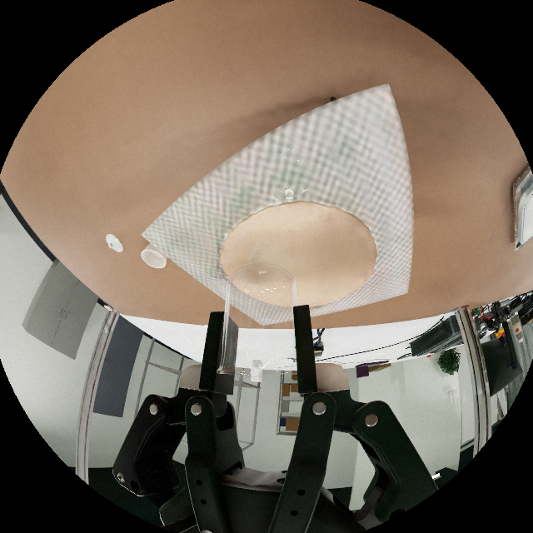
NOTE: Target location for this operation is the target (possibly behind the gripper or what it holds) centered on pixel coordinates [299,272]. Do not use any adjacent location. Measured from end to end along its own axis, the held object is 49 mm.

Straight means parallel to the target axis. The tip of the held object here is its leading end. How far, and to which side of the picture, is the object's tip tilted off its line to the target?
5° to the left
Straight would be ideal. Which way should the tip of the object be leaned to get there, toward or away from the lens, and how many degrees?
Away from the lens, 7°
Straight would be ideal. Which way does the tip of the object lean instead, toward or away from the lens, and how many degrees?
Toward the lens, 7°
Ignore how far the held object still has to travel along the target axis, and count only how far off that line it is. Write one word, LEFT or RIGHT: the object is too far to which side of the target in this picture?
LEFT
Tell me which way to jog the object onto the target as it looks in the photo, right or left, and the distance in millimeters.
Right, 19.9 millimeters
